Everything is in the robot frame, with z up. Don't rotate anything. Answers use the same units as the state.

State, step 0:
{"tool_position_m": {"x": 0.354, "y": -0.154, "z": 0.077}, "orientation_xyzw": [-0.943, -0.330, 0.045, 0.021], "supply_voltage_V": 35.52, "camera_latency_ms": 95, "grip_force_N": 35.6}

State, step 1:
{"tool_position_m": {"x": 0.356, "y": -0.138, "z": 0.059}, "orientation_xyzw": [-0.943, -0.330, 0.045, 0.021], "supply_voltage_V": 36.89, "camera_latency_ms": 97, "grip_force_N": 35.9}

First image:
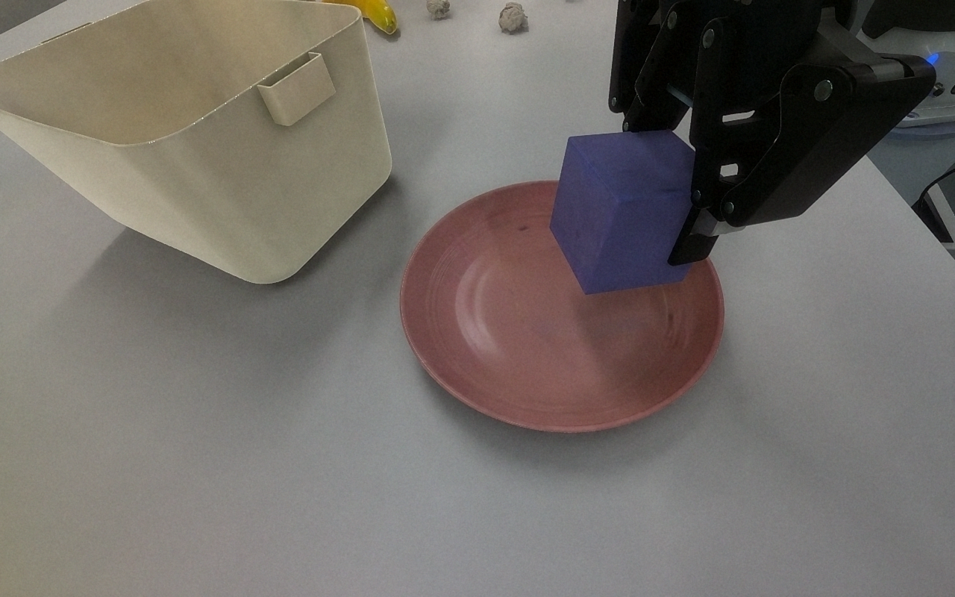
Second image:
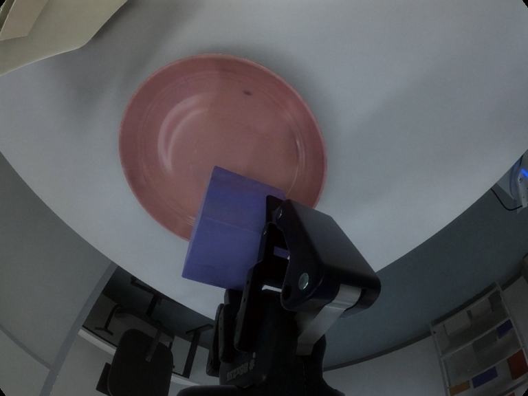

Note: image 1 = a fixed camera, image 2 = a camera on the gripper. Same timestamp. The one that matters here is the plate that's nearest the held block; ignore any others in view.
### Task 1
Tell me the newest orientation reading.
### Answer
[-0.943, -0.330, 0.045, 0.021]

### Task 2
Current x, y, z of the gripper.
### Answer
{"x": 0.356, "y": -0.138, "z": 0.059}

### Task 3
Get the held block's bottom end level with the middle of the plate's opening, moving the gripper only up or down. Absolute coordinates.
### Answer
{"x": 0.356, "y": -0.138, "z": 0.040}

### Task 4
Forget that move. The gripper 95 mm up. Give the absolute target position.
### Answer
{"x": 0.356, "y": -0.138, "z": 0.154}
